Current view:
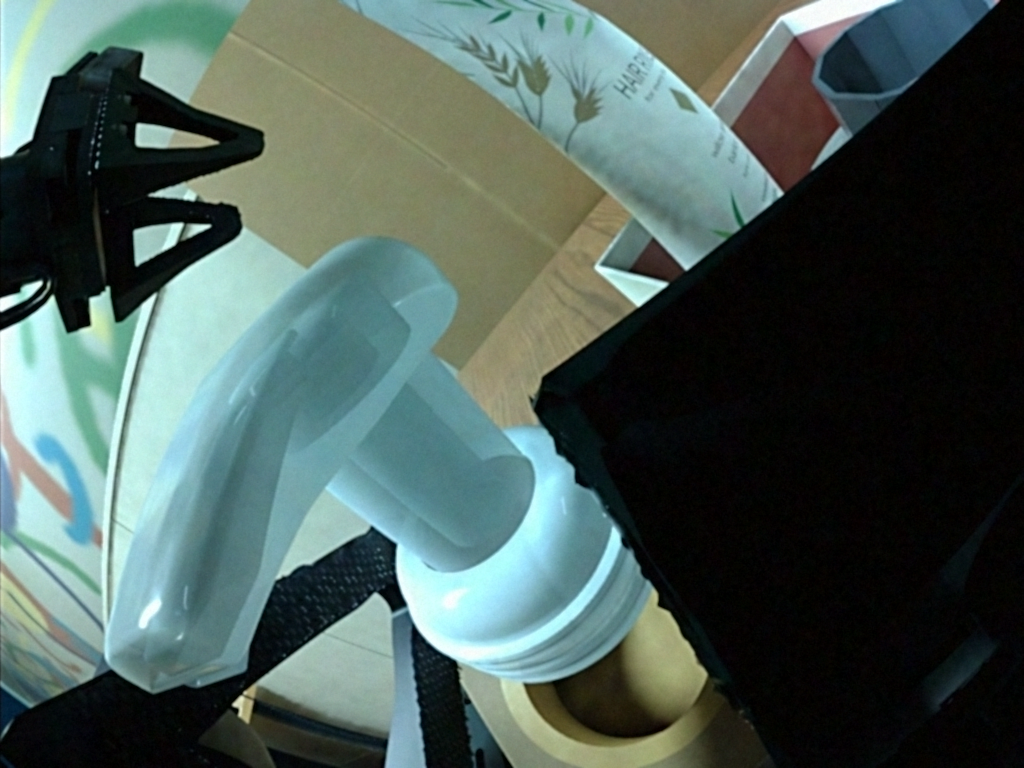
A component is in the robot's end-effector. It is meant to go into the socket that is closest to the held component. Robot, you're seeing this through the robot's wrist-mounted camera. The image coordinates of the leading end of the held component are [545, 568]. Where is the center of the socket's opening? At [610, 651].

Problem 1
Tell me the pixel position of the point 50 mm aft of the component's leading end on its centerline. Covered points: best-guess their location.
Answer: [333, 377]
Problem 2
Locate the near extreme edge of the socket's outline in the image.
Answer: [700, 691]
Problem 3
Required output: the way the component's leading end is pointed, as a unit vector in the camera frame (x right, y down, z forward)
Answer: [0.55, 0.68, 0.49]
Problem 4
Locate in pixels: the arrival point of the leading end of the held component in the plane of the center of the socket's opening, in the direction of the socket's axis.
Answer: [592, 598]
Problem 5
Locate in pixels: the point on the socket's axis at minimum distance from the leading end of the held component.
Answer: [565, 638]
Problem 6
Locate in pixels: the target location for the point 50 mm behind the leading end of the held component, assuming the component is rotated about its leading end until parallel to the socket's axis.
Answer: [343, 418]
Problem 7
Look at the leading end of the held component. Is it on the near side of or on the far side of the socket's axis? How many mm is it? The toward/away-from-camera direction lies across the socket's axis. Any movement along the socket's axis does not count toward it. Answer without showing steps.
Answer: Far side, 9.9 mm
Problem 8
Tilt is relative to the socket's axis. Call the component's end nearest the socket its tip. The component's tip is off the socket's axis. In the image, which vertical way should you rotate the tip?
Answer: Up
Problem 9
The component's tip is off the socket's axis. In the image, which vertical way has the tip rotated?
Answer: Down
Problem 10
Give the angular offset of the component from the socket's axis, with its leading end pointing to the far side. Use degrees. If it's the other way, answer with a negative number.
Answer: -12
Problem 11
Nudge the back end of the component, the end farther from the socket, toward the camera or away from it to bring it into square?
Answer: Toward the camera
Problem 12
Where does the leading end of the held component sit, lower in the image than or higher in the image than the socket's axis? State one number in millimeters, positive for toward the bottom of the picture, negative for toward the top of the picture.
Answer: -9.5
